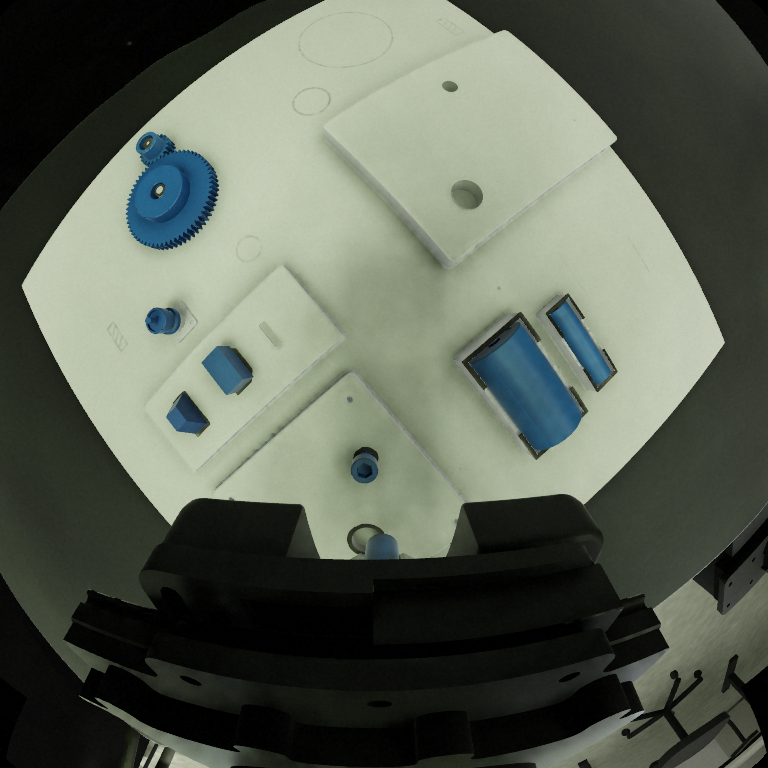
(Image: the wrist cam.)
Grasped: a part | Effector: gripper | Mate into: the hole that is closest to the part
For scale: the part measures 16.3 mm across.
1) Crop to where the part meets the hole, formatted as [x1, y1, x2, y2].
[320, 500, 420, 600]
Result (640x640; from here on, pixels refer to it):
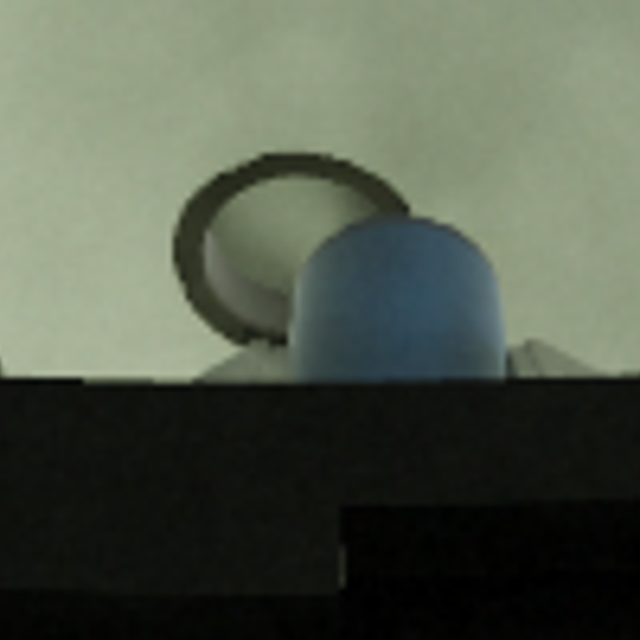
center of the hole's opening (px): [300, 259]
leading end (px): [397, 303]
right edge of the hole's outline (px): [399, 261]
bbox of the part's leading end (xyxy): [293, 212, 501, 391]
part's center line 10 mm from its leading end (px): [398, 361]
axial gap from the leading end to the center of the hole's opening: 20.7 mm
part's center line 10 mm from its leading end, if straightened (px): [398, 372]
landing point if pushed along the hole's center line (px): [396, 178]
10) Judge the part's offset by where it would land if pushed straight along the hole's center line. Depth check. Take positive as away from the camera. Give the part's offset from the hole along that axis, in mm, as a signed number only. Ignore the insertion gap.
-8.6
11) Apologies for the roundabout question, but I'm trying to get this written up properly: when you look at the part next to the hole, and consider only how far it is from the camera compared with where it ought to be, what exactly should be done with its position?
Move it farther from the camera
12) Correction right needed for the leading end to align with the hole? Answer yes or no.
no
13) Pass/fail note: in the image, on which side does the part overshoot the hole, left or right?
Right
